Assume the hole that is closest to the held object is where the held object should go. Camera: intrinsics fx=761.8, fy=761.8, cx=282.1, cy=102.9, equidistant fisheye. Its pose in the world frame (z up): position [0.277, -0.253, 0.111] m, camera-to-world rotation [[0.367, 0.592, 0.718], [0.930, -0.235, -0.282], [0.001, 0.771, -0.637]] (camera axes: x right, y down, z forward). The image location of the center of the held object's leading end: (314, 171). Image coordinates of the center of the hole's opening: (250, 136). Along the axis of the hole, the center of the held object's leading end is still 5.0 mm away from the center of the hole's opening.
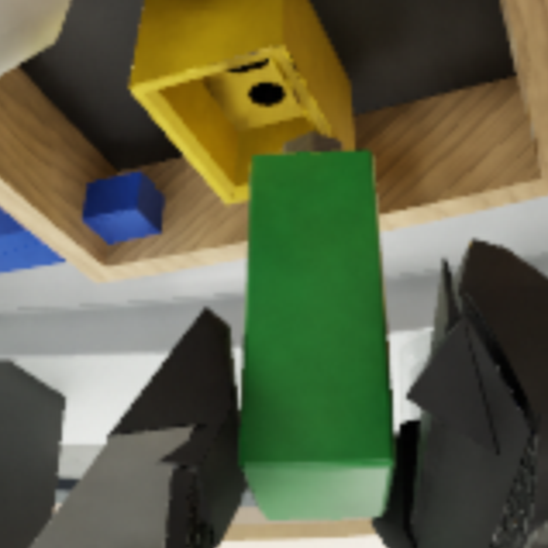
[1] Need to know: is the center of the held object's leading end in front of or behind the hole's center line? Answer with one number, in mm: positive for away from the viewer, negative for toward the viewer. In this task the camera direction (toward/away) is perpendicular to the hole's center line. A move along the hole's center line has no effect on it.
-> +3.4
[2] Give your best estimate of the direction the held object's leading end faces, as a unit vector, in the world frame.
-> [0.07, -0.02, -1.00]
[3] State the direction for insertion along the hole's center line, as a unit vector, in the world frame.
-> [0.00, 0.00, -1.00]
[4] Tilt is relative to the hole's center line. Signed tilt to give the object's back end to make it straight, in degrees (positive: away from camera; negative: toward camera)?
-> +4°
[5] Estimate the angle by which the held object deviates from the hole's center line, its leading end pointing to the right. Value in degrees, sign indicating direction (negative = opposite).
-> +1
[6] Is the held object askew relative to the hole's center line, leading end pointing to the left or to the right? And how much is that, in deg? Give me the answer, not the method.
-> 1 deg right
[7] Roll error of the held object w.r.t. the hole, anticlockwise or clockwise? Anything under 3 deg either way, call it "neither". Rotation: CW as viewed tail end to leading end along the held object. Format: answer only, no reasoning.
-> Clockwise
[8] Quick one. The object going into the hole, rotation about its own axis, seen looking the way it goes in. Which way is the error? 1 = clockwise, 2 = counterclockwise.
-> 1
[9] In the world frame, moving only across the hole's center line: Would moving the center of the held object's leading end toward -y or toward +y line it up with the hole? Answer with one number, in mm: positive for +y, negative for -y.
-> -9.0
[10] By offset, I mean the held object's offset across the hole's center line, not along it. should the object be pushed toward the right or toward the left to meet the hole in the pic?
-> toward the left
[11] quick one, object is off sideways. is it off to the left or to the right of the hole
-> to the right
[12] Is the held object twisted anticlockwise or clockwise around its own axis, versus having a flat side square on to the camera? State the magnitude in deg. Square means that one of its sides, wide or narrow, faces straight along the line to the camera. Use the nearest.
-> 2 deg anticlockwise
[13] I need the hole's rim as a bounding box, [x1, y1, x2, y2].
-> [147, 59, 341, 197]
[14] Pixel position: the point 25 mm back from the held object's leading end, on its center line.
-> (317, 298)
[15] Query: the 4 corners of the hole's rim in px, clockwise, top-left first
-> (147, 93), (274, 59), (341, 173), (231, 197)
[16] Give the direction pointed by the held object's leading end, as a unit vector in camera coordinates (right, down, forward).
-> [0.01, -0.72, 0.69]
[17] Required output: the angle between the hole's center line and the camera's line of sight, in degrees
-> 53
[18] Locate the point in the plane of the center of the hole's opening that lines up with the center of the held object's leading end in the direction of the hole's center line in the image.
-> (313, 147)
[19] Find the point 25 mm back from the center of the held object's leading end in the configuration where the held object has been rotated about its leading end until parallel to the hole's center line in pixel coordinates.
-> (318, 303)
